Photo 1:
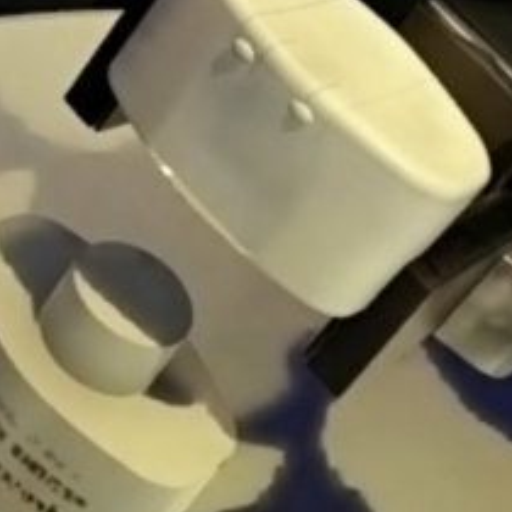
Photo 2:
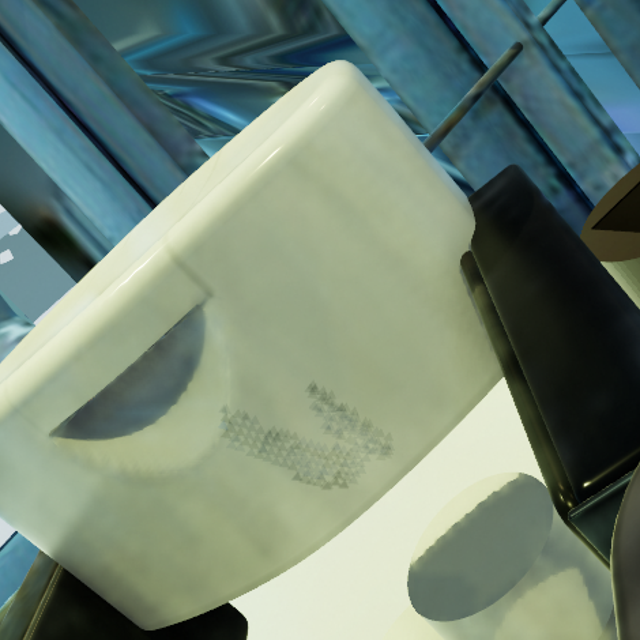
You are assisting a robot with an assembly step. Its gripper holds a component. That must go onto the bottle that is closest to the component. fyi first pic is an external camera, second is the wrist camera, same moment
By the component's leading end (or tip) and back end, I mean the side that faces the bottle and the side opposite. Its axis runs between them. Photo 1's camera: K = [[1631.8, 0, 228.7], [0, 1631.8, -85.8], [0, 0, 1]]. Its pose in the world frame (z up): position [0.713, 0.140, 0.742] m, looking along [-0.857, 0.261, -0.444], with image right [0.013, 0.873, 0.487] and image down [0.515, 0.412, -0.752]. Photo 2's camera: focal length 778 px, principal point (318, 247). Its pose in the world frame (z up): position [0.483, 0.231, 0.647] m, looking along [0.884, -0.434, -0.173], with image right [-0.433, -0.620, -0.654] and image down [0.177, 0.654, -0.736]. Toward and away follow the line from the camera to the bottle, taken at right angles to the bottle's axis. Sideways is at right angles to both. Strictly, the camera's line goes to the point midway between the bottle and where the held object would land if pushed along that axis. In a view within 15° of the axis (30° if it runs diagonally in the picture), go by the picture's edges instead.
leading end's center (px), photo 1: (247, 175)
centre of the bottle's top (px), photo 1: (134, 291)
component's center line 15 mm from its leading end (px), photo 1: (311, 95)
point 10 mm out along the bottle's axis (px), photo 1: (169, 242)
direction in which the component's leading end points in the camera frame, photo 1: [-0.54, 0.74, 0.39]
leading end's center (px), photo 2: (322, 432)
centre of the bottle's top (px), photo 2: (474, 540)
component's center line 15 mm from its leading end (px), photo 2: (202, 317)
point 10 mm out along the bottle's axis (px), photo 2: (412, 472)
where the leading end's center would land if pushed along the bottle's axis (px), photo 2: (472, 592)
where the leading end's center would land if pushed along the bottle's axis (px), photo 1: (169, 283)
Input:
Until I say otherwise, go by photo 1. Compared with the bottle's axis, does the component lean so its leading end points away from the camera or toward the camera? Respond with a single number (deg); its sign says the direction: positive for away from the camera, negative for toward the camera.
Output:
-3.6
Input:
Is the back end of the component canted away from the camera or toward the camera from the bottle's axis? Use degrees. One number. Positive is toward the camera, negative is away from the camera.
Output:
-3.6
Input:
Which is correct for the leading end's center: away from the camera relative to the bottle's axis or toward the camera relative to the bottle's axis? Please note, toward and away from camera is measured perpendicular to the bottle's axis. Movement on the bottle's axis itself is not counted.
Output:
away
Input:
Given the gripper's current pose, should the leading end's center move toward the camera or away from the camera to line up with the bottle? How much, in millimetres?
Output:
5.9 mm toward
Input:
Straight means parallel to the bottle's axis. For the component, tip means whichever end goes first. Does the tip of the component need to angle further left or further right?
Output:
Further right
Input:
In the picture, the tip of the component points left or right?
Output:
left
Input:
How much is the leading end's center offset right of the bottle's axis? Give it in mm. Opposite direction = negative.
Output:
3.1
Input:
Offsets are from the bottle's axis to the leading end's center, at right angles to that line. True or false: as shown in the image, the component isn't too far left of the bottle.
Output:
True
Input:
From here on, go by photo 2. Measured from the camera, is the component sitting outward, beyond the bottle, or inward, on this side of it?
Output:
Inward
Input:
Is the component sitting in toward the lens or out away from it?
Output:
in
